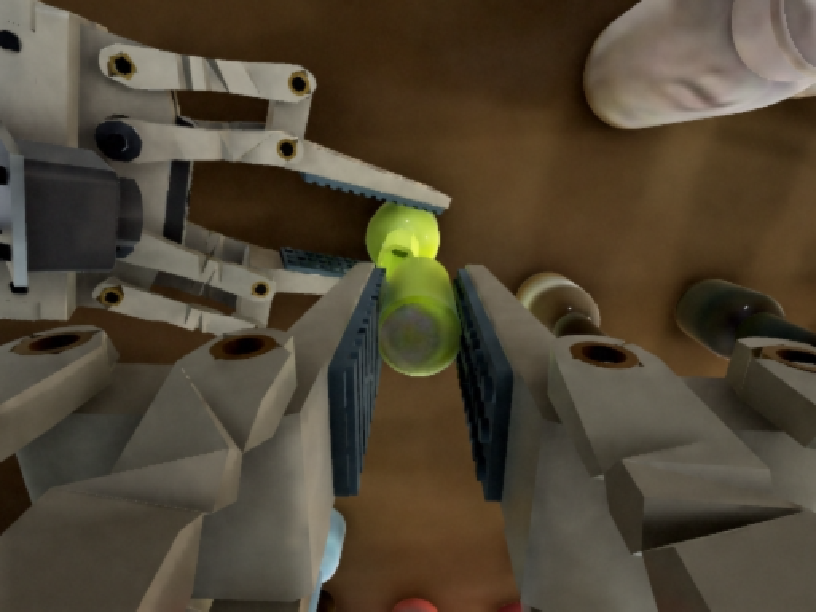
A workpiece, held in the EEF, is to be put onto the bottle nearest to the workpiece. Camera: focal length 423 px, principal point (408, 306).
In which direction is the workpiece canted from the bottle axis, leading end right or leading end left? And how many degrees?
1 deg right

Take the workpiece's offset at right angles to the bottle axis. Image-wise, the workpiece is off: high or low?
Low

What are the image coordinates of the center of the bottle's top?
(396, 265)

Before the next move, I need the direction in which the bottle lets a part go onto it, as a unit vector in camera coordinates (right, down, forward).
[0.02, -0.32, 0.95]

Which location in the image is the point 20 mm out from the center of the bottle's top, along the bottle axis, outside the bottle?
(393, 282)

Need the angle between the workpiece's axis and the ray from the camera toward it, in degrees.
17

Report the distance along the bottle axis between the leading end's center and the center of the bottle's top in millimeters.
Hard to tell when looking along the axis: roughly 5 to 19 mm. A look from the side would settle it.

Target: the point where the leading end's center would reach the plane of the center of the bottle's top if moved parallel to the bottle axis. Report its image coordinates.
(419, 273)

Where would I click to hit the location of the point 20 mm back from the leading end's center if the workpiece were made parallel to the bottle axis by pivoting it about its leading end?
(420, 308)
